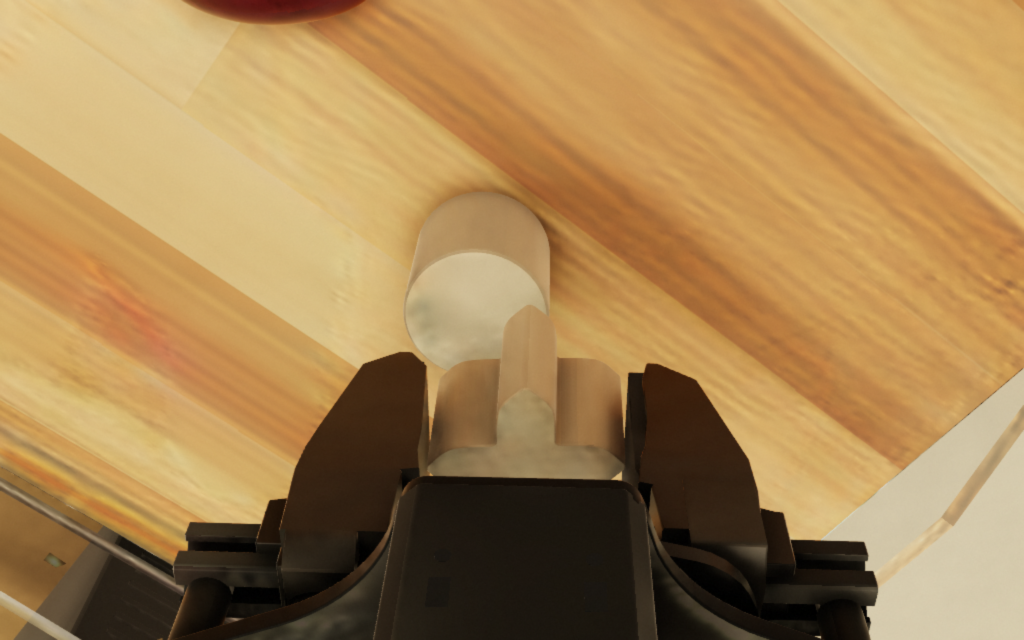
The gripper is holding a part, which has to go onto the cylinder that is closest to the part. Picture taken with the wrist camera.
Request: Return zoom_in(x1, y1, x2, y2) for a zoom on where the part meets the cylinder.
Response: zoom_in(310, 110, 760, 560)
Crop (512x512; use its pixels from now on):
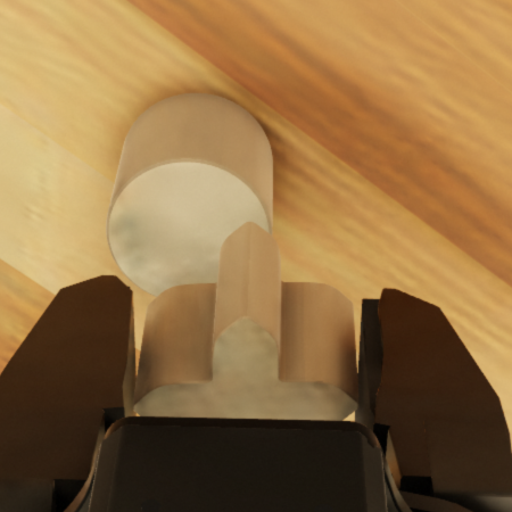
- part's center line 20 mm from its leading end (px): [246, 387]
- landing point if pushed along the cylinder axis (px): [251, 251]

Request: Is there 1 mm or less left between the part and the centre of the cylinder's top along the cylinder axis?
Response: no
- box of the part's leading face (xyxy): [142, 216, 357, 388]
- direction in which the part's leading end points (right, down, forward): [0.04, -0.57, 0.82]
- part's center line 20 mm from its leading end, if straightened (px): [247, 376]
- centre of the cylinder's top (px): [188, 235]

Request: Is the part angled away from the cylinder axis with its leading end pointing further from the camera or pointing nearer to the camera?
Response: nearer
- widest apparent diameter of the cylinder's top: 167 px
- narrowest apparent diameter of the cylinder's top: 146 px

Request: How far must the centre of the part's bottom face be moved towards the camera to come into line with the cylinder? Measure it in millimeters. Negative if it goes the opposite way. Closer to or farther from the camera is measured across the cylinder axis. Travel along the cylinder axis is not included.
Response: 2.3

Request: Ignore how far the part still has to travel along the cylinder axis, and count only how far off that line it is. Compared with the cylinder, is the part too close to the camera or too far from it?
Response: Too far
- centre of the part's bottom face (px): [249, 306]
